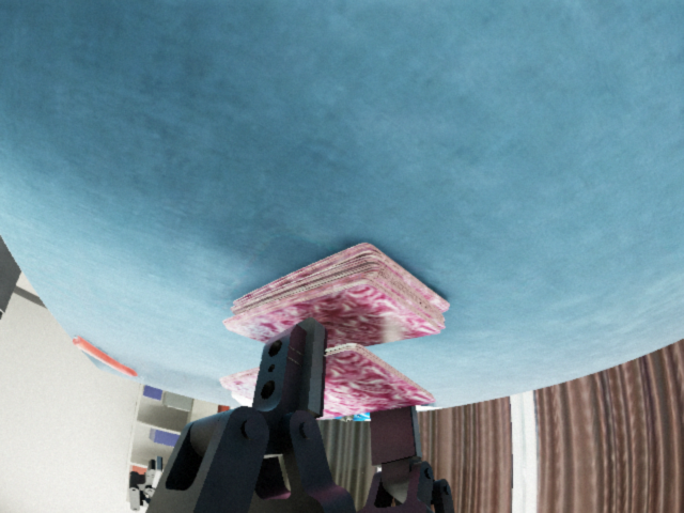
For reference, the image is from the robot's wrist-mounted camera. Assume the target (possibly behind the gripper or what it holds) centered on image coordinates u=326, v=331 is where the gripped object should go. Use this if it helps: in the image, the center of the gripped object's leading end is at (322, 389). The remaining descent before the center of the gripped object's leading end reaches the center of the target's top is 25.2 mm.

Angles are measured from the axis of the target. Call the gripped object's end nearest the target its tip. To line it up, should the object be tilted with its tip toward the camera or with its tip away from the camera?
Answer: Tilt it 11° with its tip toward the camera.
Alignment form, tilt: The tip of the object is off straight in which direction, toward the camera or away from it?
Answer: The tip is off straight by 11° away from the camera.
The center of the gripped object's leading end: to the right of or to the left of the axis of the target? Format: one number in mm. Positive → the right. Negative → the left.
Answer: 0
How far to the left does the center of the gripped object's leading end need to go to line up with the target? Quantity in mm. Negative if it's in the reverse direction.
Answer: 0
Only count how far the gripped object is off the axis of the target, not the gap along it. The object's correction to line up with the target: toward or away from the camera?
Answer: Toward
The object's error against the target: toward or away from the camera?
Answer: Away
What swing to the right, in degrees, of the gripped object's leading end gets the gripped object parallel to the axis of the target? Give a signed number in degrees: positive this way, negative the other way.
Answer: -5
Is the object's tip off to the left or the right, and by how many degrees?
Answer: The right, 5°
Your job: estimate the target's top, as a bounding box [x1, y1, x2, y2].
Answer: [220, 278, 444, 358]
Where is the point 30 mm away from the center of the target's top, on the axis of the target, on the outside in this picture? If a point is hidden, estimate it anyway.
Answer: (320, 397)
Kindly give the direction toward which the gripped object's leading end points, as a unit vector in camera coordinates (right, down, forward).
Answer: [0.13, -0.72, 0.69]
